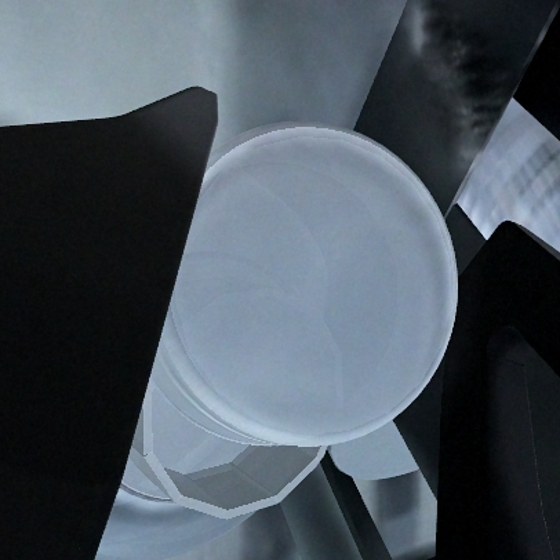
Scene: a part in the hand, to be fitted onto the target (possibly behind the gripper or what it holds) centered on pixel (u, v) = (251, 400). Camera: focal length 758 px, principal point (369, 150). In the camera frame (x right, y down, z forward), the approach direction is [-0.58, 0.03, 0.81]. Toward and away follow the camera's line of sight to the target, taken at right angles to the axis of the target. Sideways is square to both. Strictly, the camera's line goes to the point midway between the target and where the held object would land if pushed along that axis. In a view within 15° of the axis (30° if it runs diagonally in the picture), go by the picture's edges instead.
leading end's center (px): (280, 288)
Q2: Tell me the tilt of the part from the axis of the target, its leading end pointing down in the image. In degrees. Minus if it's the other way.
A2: 6
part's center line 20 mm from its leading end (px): (328, 276)
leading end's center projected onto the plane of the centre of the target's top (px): (236, 277)
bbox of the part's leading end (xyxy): [126, 148, 413, 446]
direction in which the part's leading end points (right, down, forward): [-0.40, 0.24, 0.89]
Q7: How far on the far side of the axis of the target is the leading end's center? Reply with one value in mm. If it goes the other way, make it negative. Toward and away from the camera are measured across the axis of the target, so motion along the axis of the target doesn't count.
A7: -11
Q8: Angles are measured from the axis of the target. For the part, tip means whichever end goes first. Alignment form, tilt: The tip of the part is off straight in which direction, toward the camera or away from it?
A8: The tip is off straight by 15° away from the camera.
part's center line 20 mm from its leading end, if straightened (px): (359, 308)
